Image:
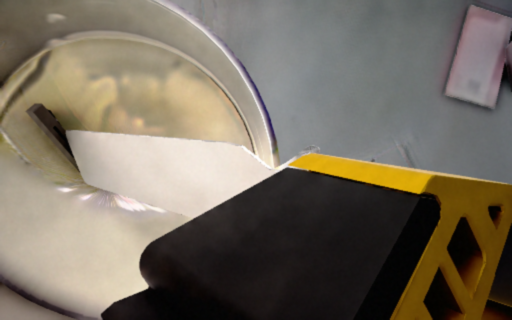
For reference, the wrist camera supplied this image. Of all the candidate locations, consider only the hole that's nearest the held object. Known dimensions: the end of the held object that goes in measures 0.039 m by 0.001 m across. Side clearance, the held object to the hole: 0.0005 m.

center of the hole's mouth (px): (73, 149)
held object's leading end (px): (74, 156)
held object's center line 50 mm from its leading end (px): (99, 161)
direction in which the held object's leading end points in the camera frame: [-0.55, -0.07, 0.83]
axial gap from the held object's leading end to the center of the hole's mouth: 6.3 mm
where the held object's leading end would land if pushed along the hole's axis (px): (71, 155)
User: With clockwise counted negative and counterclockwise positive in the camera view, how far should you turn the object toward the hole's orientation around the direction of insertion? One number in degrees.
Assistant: +20.1°
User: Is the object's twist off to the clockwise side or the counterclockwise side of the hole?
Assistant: clockwise
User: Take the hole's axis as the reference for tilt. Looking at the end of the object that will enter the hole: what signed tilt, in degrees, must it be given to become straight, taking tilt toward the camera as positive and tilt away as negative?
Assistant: 3.9°
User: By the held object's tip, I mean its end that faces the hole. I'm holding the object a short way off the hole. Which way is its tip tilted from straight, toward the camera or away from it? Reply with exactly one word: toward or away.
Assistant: away
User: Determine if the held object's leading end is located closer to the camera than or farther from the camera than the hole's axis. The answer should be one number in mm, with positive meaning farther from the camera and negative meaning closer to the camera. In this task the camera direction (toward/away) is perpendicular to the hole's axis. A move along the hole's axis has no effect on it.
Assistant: -0.6
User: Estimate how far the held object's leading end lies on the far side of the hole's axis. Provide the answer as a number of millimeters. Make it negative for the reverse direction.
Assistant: -0.6
